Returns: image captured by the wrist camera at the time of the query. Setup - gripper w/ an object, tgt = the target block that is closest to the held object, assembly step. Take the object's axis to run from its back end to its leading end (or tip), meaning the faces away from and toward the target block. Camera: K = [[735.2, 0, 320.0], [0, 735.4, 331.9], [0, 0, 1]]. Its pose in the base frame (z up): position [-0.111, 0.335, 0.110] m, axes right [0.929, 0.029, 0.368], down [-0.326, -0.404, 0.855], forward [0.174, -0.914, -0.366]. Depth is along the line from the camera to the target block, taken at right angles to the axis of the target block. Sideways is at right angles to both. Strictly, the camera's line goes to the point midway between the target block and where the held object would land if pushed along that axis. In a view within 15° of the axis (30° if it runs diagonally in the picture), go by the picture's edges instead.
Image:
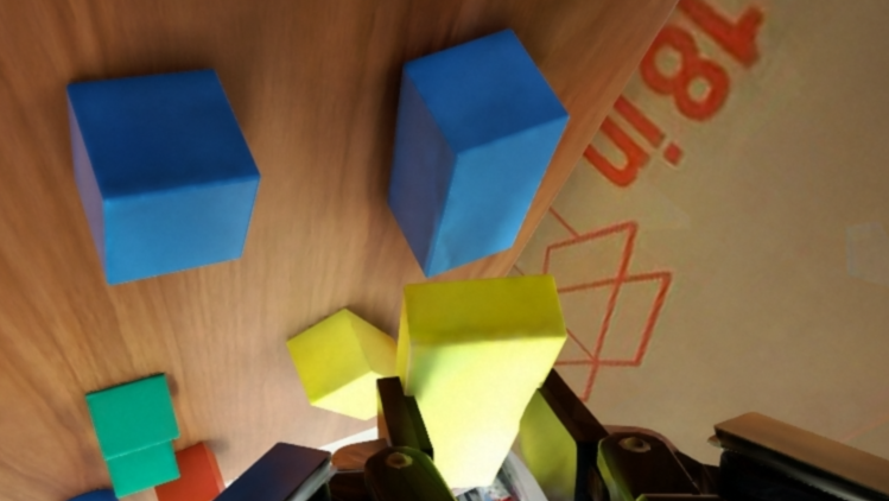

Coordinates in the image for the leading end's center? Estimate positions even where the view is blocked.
(452, 377)
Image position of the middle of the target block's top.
(489, 209)
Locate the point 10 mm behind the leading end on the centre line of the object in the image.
(458, 414)
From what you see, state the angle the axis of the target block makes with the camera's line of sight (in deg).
65.9
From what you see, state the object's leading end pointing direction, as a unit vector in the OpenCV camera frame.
[-0.06, -0.87, 0.49]
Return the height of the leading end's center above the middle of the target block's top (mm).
36
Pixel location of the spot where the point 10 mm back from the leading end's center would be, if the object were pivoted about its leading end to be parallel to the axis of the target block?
(470, 413)
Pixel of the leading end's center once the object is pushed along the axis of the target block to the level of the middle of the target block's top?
(394, 260)
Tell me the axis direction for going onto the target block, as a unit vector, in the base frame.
[0.00, 0.00, -1.00]
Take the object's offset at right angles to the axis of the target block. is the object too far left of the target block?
yes
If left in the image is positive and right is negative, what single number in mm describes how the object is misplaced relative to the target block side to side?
+28 mm
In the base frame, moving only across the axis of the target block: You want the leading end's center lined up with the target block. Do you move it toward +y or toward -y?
+y
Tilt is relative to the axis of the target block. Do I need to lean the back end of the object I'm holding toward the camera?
No.
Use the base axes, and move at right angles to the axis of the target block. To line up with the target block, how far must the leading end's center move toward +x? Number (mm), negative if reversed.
+25
